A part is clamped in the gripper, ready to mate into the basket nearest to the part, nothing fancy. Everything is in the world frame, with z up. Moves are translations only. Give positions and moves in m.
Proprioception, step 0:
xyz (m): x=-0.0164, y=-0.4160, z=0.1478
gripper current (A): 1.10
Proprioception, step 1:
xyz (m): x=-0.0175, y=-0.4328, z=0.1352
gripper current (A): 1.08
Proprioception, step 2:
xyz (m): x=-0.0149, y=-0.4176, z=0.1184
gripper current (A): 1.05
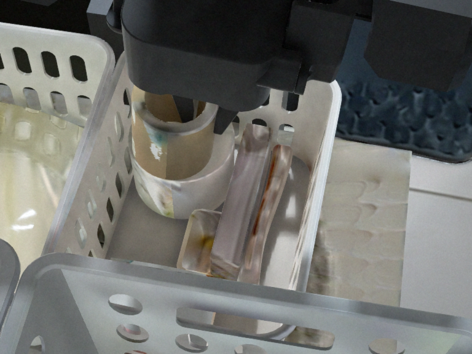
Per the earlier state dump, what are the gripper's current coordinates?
x=-0.0149, y=-0.4176, z=0.1184
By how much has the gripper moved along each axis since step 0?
x=0.0015, y=-0.0016, z=-0.0294
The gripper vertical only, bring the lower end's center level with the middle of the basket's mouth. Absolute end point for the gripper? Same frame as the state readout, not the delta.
x=-0.0149, y=-0.4176, z=0.1107
